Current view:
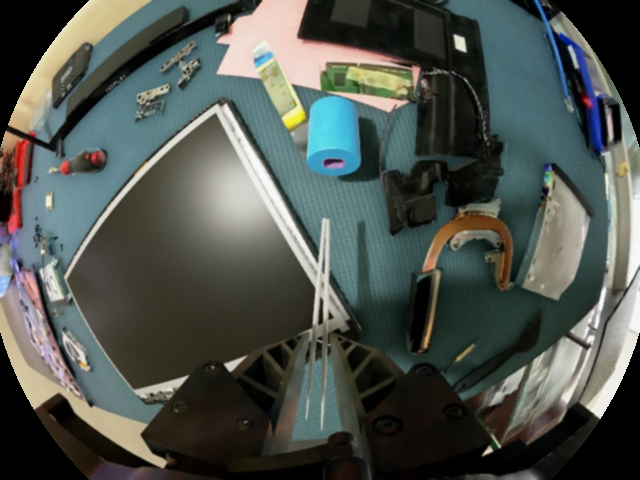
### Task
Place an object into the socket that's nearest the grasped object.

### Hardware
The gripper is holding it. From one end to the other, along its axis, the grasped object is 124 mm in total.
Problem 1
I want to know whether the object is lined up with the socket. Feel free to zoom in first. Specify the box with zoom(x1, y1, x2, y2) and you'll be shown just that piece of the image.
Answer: zoom(260, 150, 400, 290)
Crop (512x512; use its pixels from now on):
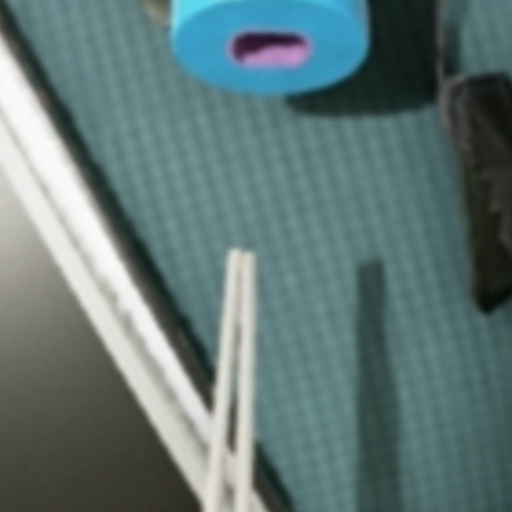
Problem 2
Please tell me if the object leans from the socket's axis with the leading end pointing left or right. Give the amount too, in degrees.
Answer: right, 1.7 degrees
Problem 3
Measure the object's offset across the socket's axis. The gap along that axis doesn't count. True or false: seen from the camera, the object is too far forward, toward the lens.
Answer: False
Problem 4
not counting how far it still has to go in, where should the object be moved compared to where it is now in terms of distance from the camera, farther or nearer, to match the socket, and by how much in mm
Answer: nearer, 3.3 mm
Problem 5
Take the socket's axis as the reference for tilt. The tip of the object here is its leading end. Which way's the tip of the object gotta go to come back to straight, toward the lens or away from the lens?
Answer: Away
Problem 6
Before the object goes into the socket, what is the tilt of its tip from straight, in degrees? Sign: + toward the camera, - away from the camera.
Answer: +7.5°
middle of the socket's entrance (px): (269, 49)
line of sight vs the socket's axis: 59.0 degrees
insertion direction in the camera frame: [0.03, -0.98, 0.21]
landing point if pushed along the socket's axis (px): (246, 60)
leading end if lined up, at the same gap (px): (268, 244)
